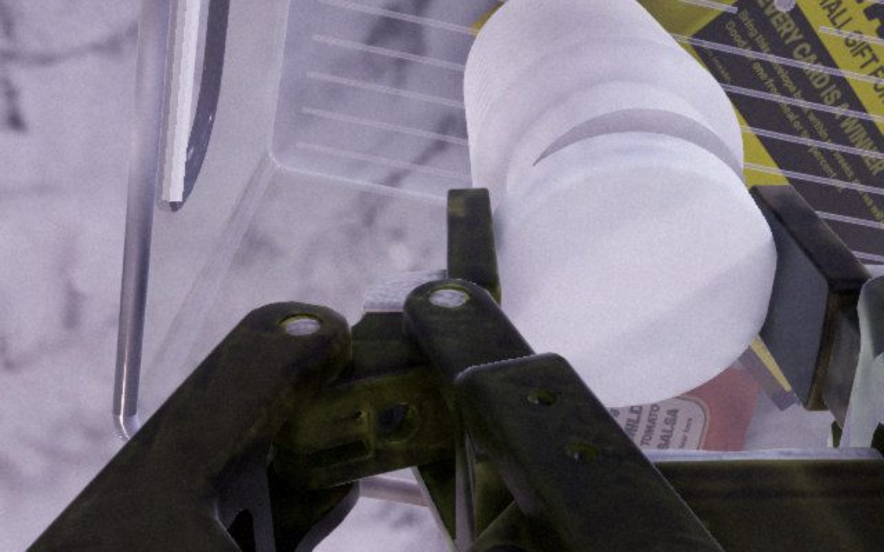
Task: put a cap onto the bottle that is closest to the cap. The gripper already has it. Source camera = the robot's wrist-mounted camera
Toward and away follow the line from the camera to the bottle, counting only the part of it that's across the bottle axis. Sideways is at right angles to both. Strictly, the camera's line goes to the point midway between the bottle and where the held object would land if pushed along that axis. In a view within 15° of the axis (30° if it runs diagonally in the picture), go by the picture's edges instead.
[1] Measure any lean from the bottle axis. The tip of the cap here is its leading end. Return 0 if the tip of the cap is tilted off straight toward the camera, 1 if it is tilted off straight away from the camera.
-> 0

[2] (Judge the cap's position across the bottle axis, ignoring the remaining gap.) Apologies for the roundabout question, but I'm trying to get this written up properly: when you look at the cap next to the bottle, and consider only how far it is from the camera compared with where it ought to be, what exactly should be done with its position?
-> Move it closer to the camera

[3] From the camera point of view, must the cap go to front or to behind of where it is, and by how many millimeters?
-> To front, 2 mm

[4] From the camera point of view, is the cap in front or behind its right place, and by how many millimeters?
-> Behind, 2 mm

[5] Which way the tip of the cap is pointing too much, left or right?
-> It points too much to the right.

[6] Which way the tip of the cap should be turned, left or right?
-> It should be turned to the left.

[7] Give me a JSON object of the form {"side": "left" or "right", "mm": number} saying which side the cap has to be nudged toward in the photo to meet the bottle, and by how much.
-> {"side": "right", "mm": 4}

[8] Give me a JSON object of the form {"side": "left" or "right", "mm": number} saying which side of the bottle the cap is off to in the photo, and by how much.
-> {"side": "left", "mm": 4}
